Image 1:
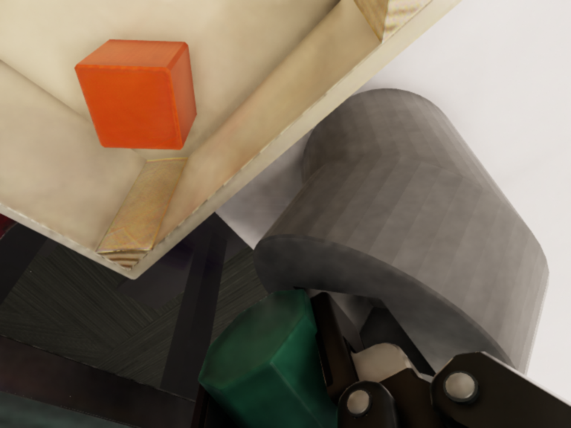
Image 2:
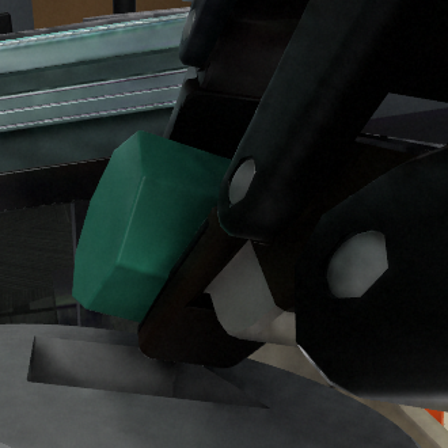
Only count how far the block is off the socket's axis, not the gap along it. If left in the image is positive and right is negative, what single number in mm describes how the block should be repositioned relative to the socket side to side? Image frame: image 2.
+5.8 mm
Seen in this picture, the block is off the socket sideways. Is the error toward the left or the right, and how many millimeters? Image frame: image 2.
Toward the right, 5.8 mm
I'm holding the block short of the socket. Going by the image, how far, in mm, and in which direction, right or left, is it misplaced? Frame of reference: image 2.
5.8 mm, right
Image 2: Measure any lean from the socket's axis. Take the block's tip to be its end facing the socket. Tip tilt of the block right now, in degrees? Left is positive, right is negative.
+10°
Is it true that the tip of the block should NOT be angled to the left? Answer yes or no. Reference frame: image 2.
yes
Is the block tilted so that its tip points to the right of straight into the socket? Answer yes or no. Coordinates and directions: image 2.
no
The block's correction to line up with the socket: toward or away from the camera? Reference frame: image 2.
Toward
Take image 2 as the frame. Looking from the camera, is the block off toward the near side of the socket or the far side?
Far side
